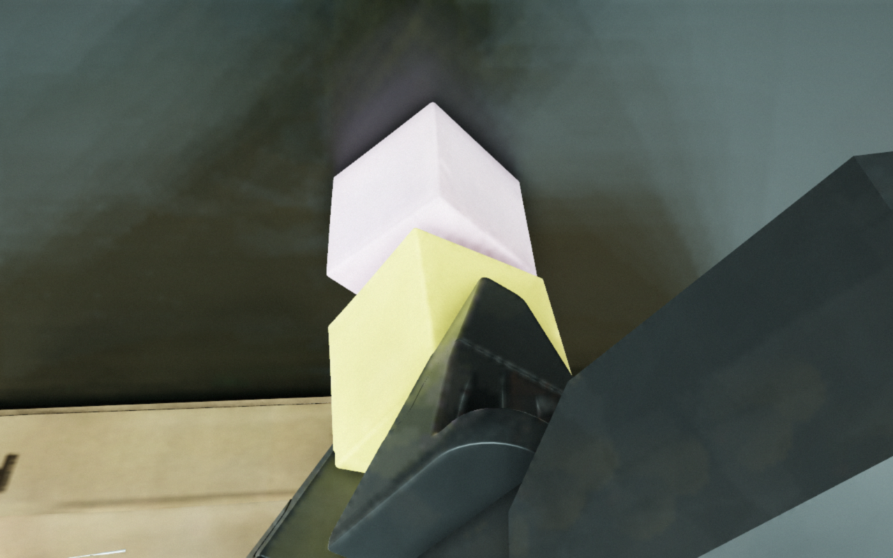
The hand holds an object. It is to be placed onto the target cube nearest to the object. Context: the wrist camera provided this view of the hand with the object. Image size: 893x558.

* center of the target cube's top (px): (433, 277)
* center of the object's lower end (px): (434, 301)
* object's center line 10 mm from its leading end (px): (440, 337)
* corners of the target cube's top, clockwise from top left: (323, 276), (439, 196), (539, 279), (427, 343)
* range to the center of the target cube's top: 17.2 cm
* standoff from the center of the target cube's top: 9 mm
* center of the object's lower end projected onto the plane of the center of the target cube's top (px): (432, 271)
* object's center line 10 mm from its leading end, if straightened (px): (436, 337)

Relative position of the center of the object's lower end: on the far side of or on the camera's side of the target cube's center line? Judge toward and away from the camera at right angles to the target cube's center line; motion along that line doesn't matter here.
camera's side

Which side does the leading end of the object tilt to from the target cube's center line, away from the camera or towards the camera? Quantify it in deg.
towards, 0.4°

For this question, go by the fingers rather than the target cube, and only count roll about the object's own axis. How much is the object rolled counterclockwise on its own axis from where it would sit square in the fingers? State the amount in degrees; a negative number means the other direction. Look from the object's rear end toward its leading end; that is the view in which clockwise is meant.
-0.3

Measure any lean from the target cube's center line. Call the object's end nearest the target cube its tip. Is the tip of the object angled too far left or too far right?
Too far left

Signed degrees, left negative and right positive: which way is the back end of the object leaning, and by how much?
+5.0°

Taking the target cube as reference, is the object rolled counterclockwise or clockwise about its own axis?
counterclockwise

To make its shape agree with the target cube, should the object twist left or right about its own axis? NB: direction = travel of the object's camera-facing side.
right
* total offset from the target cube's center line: 2 mm
